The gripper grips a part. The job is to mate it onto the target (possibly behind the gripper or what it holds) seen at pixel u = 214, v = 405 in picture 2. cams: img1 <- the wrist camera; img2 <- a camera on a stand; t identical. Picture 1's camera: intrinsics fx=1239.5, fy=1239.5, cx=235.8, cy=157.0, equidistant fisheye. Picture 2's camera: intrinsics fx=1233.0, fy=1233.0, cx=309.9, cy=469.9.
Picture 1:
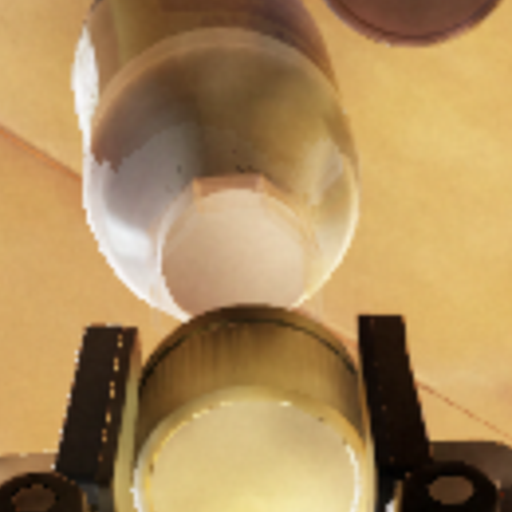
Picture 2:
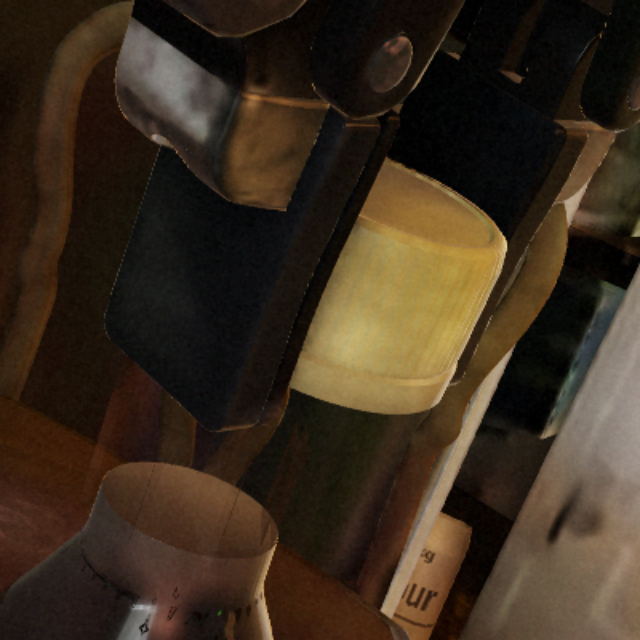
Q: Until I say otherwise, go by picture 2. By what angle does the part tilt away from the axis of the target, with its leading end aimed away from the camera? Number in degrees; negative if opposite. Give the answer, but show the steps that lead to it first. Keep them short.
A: If it were straight, the part would be seen about 73° from end-on
It's seen about 68° from end-on
Its tail end leans 73 - 68 = 5° nearer to the camera, so its leading end points further from the camera
=> 5
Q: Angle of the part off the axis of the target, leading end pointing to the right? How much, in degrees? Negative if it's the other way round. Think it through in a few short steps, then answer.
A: Leading end at [317, 339]
20 mm back along its center line: [379, 188]
If it were straight, that would be at [376, 183]
The difference has a component of 3.8 px to the right
At about 8.68 px/mm, that's 3.8 / 8.68 = 0.4 mm
Its tail end leans asin(0.4 / 20) = 1° that way, so its leading end points to the left
=> -1
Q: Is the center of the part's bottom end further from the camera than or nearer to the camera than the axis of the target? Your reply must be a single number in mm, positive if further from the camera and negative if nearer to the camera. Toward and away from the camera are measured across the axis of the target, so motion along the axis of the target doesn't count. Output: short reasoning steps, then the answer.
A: Picture 2: leading end at [317, 339], target at [214, 405]
Picture 1: leading end at [249, 407], target at [235, 292]
Let g be the gap along the axis, d the offset away from picture 2's camera, and s the offset to the right in picture 2
s ≈ 9.4 mm
In picture 2 it looks 11.8 mm out along the axis: 0.93 g + 0.36 d - 0.01 s = 11.8
In picture 1 it looks -0.6 mm across the axis (right is positive): 0.85 d + 0.53 s = -0.6
Solving: g = 15.3 mm, d = -6.6 mm
=> -6.6
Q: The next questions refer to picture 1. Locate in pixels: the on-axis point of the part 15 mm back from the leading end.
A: [251, 466]
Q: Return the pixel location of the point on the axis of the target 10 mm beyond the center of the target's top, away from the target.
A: [240, 319]
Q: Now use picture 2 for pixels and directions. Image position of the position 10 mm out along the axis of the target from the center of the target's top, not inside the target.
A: [238, 336]
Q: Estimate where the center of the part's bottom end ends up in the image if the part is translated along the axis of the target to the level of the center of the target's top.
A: [276, 448]
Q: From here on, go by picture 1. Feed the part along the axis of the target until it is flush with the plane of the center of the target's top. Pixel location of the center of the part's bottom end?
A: [242, 360]
